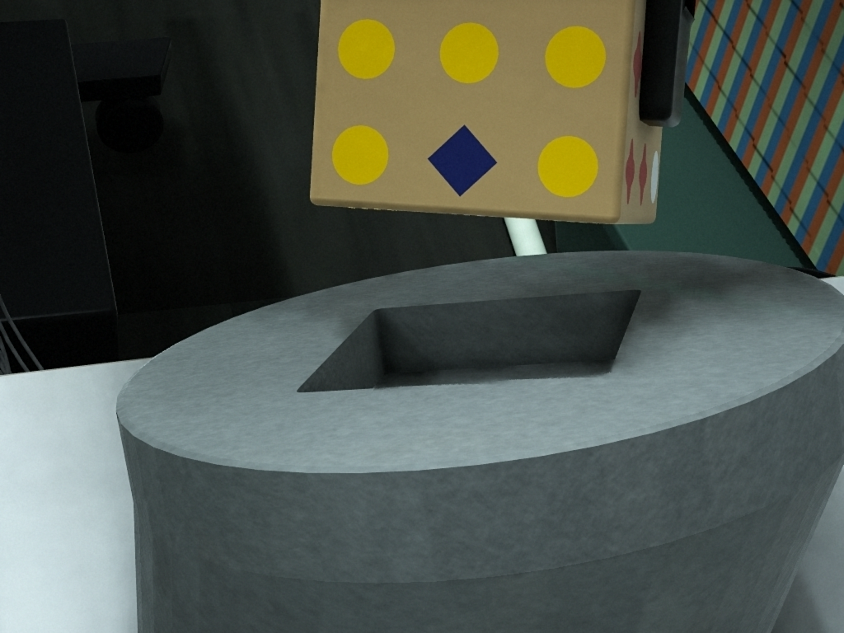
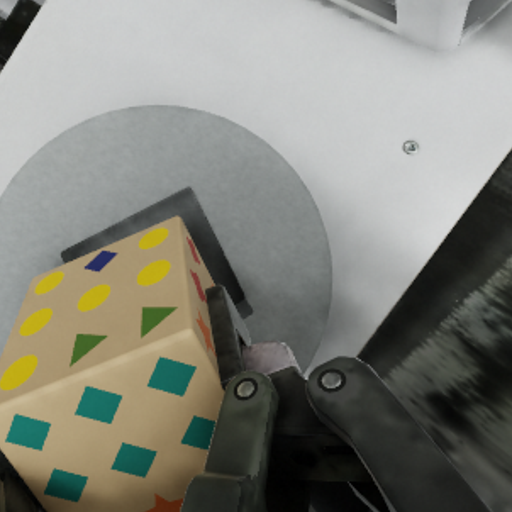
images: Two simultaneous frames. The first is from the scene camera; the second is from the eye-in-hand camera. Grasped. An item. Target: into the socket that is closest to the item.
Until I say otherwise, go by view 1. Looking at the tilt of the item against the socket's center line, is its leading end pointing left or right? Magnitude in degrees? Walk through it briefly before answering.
Leading end at [493, 215]
30 mm back along its center line: [502, 62]
If it were straight, that would be at [473, 63]
The difference has a component of 29.5 px right
At about 5.15 px/mm, that's 29.5 / 5.15 = 5.7 mm
Its back end leans asin(5.7 / 30) = 11° that way, so its leading end points left
Final answer: left, 11°
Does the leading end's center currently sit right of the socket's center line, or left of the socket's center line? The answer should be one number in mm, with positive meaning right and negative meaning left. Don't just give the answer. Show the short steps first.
Leading end at [493, 215], socket at [479, 337]
Gap along the axis ≈ 25.8 mm
Pushed straight in, it lands at [508, 340]
Its miss has a component of 29.2 px right
Scale that way ≈ 4.93 px/mm
Offset = 29.2 / 4.93 = 5.9 mm
Final answer: 5.9
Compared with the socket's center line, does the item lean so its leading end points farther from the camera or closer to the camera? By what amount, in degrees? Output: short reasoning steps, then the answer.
If it were straight, the item would be seen about 79° from end-on
It's seen about 89° from end-on
Its back end leans 89 - 79 = 10° farther from the camera, so its leading end points closer to the camera
Final answer: closer, 10°
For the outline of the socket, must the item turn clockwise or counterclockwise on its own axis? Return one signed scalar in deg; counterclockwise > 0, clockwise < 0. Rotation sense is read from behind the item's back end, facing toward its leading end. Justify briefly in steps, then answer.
Across its leading end, its midline runs from [353, 206] to [638, 224]
Matched to the socket, that would run from [352, 206] to [639, 224]
So it's rolled about 1° clockwise
Final answer: 1
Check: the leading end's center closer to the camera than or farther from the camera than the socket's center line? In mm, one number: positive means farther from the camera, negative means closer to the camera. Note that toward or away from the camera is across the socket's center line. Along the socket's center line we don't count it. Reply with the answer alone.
-4.9
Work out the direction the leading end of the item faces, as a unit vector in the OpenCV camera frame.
[-0.06, 1.00, 0.08]
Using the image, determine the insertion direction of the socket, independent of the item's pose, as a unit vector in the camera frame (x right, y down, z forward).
[0.13, 0.96, 0.25]
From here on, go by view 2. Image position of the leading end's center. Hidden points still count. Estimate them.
[140, 309]
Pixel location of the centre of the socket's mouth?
[157, 283]
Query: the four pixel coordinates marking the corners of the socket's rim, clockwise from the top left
[58, 252], [190, 185], [254, 313], [125, 380]
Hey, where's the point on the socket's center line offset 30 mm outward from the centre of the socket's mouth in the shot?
[161, 313]
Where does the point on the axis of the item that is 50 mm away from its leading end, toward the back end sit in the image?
[135, 432]
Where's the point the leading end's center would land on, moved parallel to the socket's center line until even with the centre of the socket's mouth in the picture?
[139, 283]
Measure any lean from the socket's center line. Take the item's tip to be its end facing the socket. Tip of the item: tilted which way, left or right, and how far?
3° to the right
